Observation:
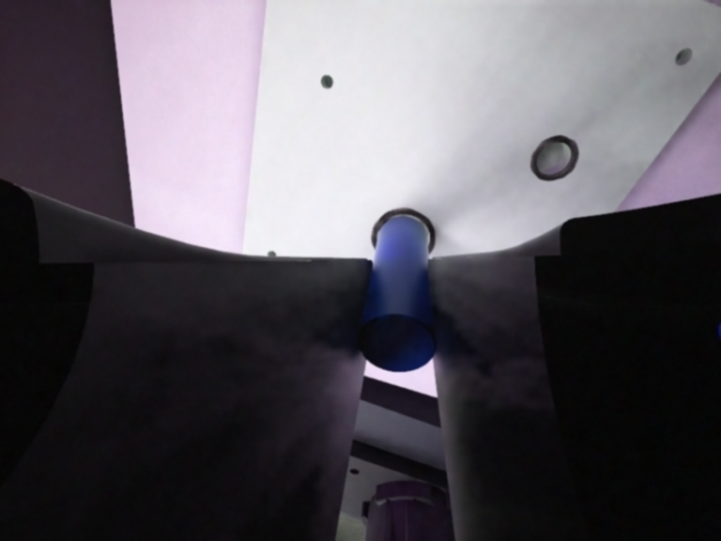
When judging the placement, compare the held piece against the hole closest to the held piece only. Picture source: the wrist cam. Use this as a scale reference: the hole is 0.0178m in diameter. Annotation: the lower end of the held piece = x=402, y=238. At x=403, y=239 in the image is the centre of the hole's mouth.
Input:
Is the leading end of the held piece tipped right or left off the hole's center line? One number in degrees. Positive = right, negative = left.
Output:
0
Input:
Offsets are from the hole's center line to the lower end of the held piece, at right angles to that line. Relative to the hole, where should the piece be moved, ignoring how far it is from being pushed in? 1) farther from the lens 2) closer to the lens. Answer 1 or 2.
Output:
1
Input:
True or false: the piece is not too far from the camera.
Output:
True
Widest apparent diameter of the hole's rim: 53 px
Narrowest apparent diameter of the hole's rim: 48 px
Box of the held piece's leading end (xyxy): [378, 215, 427, 259]
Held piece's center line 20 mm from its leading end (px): x=400, y=269
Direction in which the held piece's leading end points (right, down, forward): [0.13, -0.52, 0.84]
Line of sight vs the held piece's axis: 26 degrees
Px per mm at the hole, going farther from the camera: 2.6
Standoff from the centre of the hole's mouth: 4 mm
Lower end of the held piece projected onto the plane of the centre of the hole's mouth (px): x=402, y=233
